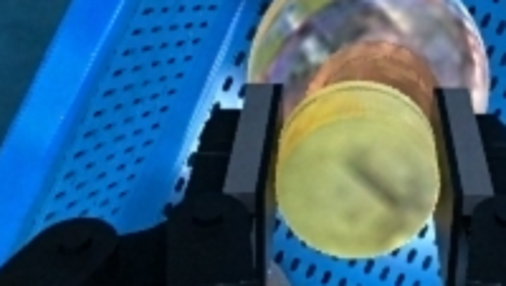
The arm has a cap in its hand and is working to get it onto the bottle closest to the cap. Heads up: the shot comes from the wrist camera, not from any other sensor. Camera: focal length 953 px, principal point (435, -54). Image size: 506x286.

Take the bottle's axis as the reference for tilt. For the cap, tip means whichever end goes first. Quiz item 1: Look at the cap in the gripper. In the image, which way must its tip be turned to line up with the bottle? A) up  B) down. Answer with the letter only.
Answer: B

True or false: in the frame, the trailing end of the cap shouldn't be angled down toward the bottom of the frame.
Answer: True

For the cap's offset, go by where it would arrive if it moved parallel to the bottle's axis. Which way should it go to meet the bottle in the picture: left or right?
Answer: Right

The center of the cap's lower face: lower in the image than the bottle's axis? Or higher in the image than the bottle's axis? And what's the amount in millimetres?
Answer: Lower, 1.7 mm

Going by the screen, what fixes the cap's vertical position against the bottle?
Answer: Bring it higher
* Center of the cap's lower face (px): (357, 152)
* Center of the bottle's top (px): (376, 123)
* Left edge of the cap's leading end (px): (277, 154)
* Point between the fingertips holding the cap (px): (357, 143)
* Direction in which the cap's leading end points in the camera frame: [-0.08, -0.26, 0.96]

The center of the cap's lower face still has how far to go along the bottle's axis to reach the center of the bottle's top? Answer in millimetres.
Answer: Hard to tell when looking along the axis: probably 13 to 35 mm. A side view would settle it.
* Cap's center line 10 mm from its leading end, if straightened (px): (357, 166)
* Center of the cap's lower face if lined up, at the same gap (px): (378, 143)
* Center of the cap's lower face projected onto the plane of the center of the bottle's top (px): (356, 131)
